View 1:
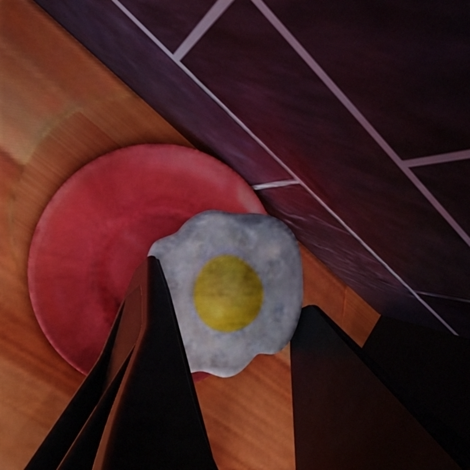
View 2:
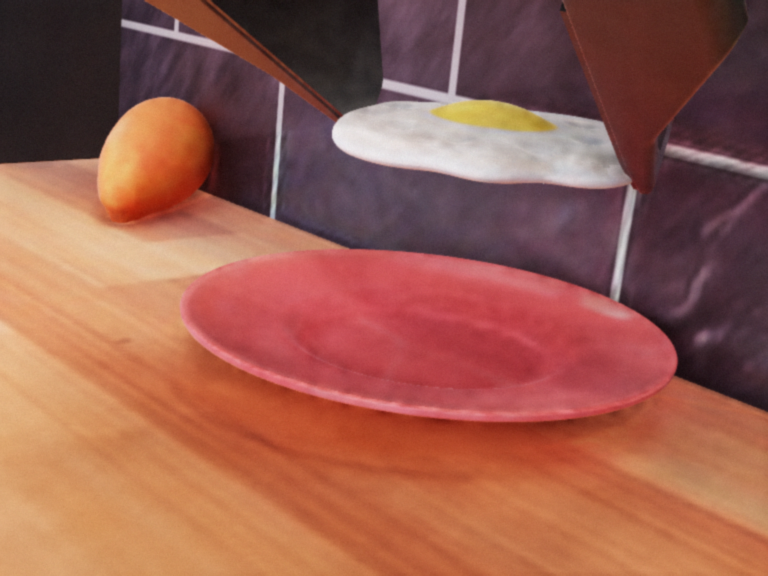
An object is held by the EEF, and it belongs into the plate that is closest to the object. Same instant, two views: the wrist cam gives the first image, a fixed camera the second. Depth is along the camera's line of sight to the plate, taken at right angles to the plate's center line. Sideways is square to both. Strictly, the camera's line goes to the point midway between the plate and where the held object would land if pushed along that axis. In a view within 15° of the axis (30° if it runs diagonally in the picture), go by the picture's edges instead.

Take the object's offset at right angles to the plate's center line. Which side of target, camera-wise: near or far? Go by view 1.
Far.
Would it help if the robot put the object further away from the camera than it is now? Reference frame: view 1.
No
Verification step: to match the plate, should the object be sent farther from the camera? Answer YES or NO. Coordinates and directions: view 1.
NO
